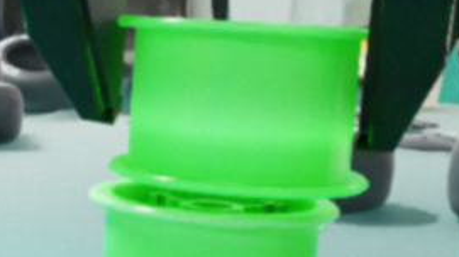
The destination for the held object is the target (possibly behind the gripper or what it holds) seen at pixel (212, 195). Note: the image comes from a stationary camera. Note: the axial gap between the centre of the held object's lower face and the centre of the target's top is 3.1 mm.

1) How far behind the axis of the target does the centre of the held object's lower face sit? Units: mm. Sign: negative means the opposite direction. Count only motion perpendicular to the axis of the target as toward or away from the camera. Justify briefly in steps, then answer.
Lower end at (235, 177), target at (212, 195)
Gap along the axis ≈ 3.1 mm
Pushed straight on, it lands at (233, 201)
Its miss has a component of 3.7 px toward the viewer
Scale that way ≈ 1.05 px/mm
Offset = 3.7 / 1.05 = 3.5 mm
Answer: -3.5

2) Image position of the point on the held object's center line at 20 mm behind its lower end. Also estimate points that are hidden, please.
(247, 27)

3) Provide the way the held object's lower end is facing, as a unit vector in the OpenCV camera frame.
[-0.05, 0.99, 0.13]

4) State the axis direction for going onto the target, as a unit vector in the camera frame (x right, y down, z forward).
[-0.05, 0.99, 0.11]

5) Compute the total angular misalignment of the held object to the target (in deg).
1°
